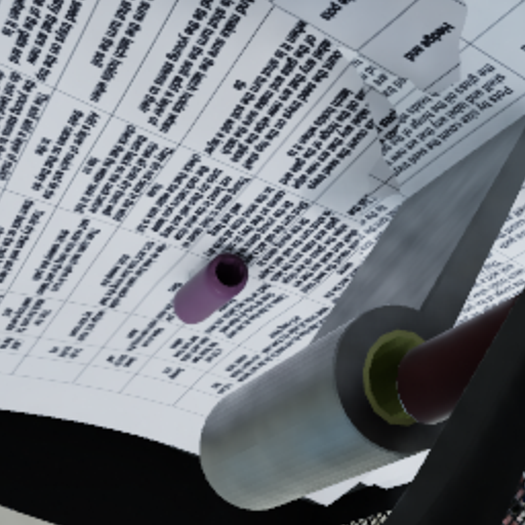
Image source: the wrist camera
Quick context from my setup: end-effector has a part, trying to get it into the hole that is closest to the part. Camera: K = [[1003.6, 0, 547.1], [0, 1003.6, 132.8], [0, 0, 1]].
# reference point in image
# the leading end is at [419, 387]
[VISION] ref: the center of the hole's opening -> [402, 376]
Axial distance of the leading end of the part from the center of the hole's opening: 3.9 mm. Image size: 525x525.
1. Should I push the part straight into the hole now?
Not yet. Swing the part's rear end 9° closer to the camera, pivoting on its leading end. Shift the part 3 mm up in the image and 1 mm farther from the camera. Then push it straight in.

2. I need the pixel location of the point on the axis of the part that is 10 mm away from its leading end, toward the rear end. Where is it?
[464, 366]

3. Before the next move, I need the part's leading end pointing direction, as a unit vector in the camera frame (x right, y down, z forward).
[-0.70, 0.44, 0.56]

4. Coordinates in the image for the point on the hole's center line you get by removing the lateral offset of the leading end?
[415, 370]

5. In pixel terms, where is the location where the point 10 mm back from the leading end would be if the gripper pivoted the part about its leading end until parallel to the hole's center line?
[456, 370]

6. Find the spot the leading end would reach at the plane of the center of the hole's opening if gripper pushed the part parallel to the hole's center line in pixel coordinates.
[406, 393]
